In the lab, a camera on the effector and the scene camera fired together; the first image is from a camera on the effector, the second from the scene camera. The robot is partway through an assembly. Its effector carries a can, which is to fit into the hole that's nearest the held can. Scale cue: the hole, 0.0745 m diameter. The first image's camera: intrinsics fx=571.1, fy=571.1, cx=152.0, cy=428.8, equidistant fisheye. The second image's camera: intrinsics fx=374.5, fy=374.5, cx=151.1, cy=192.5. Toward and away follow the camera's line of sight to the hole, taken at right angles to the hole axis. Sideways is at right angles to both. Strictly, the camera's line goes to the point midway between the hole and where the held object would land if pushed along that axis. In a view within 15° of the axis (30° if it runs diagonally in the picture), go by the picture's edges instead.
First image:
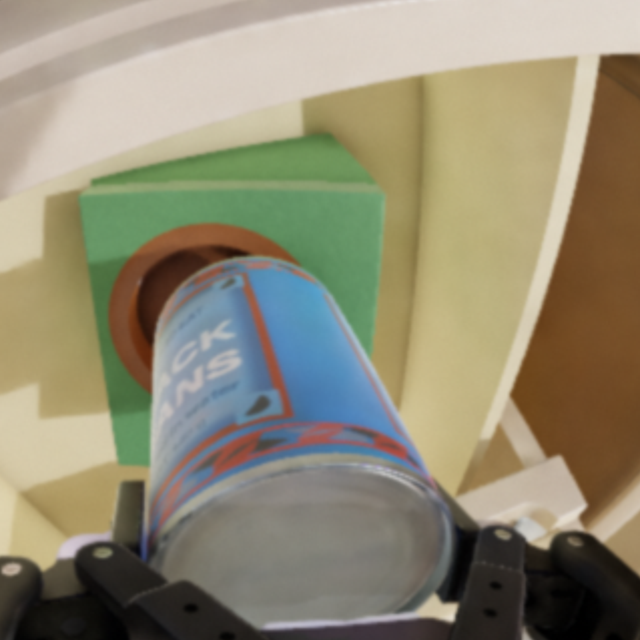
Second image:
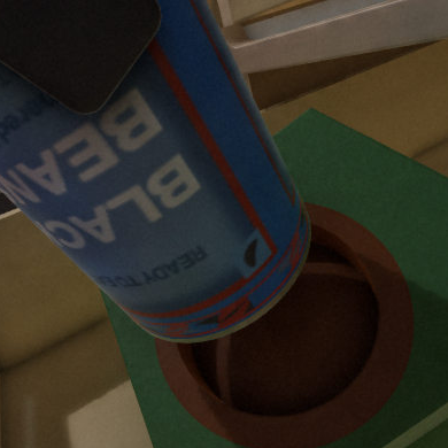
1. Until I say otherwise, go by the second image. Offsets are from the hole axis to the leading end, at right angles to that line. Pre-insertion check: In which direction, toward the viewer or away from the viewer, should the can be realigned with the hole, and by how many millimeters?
Toward the viewer, 16.7 mm
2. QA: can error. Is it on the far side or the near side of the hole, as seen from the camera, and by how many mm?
Far side, 16.7 mm
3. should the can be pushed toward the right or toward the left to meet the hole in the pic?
toward the right
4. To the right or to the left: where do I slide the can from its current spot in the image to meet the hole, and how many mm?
To the right, 3.9 mm
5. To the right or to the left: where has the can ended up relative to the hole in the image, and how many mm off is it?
To the left, 3.9 mm
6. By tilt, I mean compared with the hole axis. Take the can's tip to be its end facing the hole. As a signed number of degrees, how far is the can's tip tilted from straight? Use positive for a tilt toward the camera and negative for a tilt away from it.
+10°
